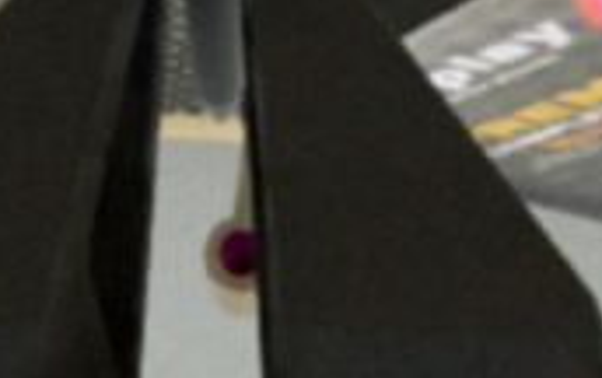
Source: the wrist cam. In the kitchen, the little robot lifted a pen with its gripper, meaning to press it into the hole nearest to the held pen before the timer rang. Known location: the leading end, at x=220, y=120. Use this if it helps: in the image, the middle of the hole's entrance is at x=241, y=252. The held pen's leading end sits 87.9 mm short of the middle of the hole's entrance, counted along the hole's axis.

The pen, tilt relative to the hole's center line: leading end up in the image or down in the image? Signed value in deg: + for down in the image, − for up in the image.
-1

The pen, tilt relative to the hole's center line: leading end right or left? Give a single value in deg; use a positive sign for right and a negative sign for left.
-1

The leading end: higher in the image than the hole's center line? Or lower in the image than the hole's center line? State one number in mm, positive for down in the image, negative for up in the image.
-2.3

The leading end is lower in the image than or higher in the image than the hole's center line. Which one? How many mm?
Higher, 2.3 mm

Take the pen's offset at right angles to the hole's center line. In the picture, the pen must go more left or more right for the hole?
More right

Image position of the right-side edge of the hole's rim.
x=262, y=252

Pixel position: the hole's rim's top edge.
x=240, y=231

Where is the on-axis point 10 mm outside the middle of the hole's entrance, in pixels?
x=240, y=242

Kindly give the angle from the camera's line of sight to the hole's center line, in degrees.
14°

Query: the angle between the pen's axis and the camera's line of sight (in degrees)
19°

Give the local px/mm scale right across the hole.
4.0

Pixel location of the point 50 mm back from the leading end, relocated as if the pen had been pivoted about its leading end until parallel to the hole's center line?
x=210, y=5

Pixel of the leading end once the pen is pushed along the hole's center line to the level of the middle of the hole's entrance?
x=232, y=243

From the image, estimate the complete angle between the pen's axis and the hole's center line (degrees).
1°
